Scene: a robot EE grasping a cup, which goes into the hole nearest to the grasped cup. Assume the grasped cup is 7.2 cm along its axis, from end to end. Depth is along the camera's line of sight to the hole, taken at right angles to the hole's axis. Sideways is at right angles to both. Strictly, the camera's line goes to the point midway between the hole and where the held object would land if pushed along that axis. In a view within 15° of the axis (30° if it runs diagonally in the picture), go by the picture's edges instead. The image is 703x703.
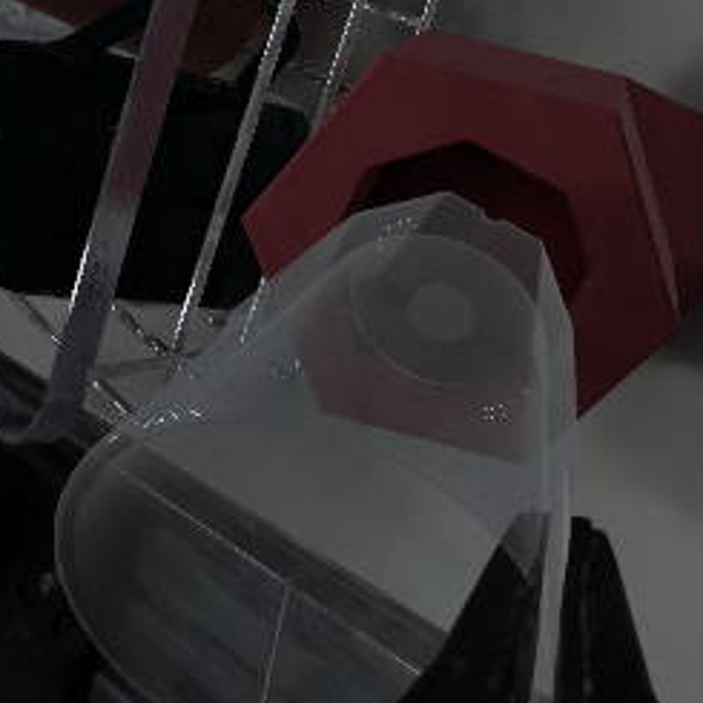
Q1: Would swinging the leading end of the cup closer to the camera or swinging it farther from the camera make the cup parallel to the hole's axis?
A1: Farther
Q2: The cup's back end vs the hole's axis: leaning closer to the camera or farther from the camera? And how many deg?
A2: Farther, 10.0°
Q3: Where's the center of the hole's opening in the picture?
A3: (457, 274)
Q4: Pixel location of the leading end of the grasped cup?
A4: (444, 305)
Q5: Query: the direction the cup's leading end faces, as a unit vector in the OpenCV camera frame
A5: [0.18, -0.47, 0.86]
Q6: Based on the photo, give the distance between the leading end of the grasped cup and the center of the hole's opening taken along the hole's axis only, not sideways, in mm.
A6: 15 mm
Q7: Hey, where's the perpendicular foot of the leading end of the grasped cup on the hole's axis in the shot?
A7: (442, 303)
